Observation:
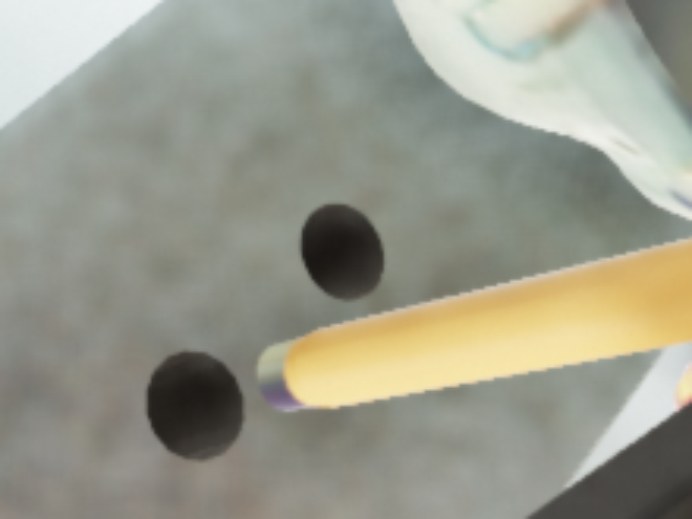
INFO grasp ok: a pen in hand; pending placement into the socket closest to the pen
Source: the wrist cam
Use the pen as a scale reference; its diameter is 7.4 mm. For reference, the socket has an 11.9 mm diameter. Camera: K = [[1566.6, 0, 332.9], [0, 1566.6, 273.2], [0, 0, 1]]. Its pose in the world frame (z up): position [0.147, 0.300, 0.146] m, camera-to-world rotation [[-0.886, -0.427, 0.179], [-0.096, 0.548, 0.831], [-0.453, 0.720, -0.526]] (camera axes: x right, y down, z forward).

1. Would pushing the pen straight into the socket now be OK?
No. Tilt the pen's rear end 4° up in the image and 4° towards the camera, pivoting on its leading end. Then slide it straight in.
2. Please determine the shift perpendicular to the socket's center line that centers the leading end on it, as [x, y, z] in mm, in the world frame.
[-0.3, 0.2, -0.7]
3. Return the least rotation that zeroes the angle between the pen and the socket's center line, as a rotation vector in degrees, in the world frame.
[-1, 0, 6]
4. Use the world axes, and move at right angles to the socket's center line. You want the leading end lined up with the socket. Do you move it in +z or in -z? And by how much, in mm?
0.7 mm -z
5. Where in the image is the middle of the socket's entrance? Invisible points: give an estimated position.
(195, 405)
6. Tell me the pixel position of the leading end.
(276, 378)
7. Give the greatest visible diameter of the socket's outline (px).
113
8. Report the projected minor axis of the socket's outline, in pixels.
96
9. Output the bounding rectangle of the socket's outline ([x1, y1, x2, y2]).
[146, 350, 243, 461]
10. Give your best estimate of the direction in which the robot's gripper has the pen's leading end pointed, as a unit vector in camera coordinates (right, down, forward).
[-0.63, 0.18, 0.76]
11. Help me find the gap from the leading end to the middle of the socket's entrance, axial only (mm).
17.6
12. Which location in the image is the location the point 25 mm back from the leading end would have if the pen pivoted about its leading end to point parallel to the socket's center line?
(429, 325)
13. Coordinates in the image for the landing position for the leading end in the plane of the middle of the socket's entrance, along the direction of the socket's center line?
(190, 408)
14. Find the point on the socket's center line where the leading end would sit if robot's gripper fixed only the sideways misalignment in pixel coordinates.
(282, 375)
